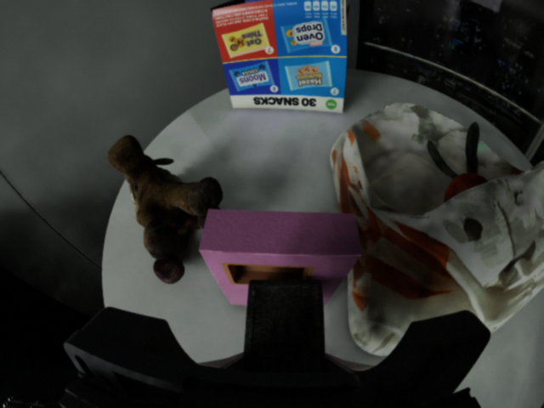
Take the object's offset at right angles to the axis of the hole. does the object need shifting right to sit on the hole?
no

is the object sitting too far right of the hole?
yes

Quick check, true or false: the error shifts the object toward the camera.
False

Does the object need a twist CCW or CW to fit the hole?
It needs a 5° twist CW.

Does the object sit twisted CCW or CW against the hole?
It sits twisted 5° CCW.
